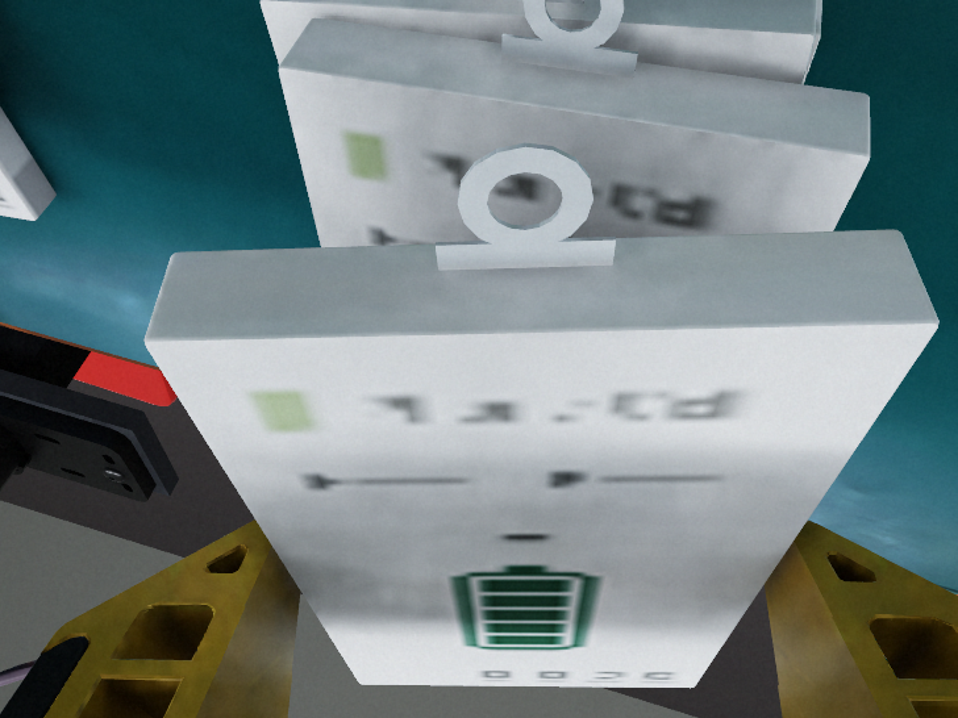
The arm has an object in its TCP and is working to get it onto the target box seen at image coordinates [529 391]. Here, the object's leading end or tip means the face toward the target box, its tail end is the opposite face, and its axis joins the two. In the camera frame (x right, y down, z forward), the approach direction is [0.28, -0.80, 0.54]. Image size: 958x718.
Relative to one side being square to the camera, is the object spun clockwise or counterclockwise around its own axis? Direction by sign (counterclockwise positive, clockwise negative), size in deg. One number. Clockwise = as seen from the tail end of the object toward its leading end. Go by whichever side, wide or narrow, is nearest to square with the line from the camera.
-1
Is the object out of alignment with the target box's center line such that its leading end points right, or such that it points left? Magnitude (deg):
14° left
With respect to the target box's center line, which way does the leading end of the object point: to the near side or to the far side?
far side
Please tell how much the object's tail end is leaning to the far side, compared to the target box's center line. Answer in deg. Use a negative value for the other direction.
-2
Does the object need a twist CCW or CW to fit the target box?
It needs a 2° twist CW.
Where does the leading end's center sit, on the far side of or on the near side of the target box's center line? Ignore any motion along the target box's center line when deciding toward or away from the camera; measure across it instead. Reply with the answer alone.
near side
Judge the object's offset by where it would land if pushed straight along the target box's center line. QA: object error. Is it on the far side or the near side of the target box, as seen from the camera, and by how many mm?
Near side, 3.8 mm
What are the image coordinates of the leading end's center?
x=523, y=511
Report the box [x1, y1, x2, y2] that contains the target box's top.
[272, 64, 877, 565]
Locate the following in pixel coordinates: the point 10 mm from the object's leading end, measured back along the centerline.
x=524, y=565
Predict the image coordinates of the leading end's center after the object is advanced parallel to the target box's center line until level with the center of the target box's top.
x=555, y=386
